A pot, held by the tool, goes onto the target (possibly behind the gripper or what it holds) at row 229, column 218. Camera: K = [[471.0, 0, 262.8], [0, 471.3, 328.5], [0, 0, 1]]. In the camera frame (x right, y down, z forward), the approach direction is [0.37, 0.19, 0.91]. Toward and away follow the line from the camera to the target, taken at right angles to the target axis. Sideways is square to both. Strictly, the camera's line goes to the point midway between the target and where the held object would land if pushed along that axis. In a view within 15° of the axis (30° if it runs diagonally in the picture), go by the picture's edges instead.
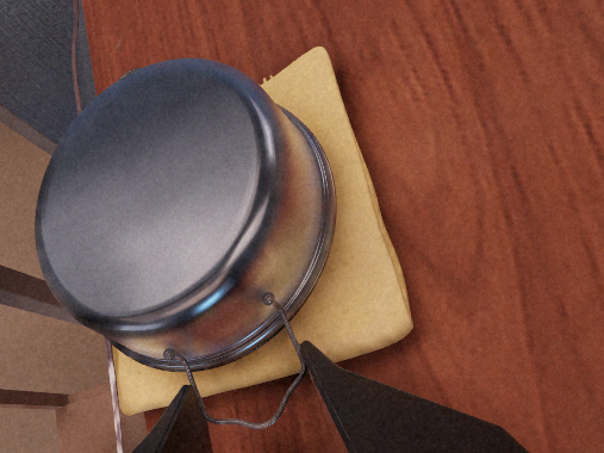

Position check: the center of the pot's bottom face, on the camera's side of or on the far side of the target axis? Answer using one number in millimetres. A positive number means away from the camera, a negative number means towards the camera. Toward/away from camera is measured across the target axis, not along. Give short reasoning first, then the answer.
Leading end at (195, 228), target at (218, 229)
Gap along the axis ≈ 2.3 mm
Pushed straight on, it lands at (199, 231)
Its miss has a component of 14.6 px away from the camera
Scale that way ≈ 2.37 px/mm
Offset = 14.6 / 2.37 = 6.2 mm
=> +6.2
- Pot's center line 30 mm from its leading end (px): (143, 188)
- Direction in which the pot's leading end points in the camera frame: [0.37, 0.20, 0.91]
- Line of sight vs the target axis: 36°
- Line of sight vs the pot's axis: 38°
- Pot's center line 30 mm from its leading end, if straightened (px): (143, 189)
